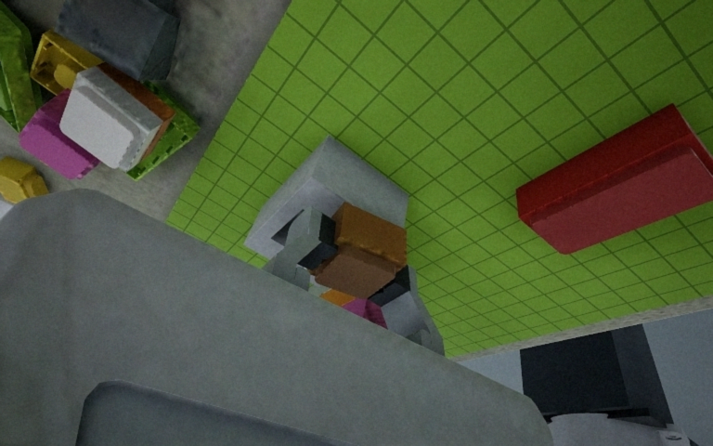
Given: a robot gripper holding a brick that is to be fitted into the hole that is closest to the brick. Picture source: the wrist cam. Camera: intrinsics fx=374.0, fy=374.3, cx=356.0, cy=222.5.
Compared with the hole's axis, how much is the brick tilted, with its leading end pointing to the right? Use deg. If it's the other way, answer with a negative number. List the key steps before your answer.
Leading end at [358, 234]
20 mm back along its center line: [354, 271]
If it were straight, that would be at [348, 270]
The difference has a component of 5.7 px to the right
At about 2.35 px/mm, that's 5.7 / 2.35 = 2.4 mm
Its rear end leans asin(2.4 / 20) = 7° that way, so its leading end points to the left
So: -7
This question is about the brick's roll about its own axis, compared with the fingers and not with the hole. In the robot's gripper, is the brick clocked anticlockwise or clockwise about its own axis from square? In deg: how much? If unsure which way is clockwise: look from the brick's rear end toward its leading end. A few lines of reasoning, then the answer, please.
Across its leading end, its midline runs from [327, 221] to [387, 246]
Square in the fingers, that would run from [330, 218] to [383, 249]
So it's rolled about 10° anticlockwise
So: 10° anticlockwise
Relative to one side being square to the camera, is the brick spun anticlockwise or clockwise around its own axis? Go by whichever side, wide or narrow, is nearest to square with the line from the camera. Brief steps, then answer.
Across its leading end, its midline runs from [327, 221] to [387, 246]
Square to the camera, that would run from [323, 231] to [392, 237]
So it's rolled about 27° clockwise
So: clockwise
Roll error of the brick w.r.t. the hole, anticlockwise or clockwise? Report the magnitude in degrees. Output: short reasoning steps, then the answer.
Across its leading end, its midline runs from [327, 221] to [387, 246]
Matched to the hole, that would run from [329, 219] to [384, 248]
So it's rolled about 7° anticlockwise
So: 7° anticlockwise
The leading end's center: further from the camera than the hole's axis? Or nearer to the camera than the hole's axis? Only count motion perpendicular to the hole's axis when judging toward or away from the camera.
nearer
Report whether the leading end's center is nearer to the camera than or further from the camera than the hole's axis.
nearer
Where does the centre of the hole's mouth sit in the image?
[313, 241]
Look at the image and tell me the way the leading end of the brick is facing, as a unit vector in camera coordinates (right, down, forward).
[0.08, -0.76, 0.65]
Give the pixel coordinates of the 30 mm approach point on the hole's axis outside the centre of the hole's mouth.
[295, 292]
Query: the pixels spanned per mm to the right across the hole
2.0
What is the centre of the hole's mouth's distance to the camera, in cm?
19.1 cm
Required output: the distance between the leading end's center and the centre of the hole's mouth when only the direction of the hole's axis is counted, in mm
3.9
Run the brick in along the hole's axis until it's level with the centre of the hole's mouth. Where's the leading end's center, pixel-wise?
[359, 228]
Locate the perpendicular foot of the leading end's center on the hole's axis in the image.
[311, 247]
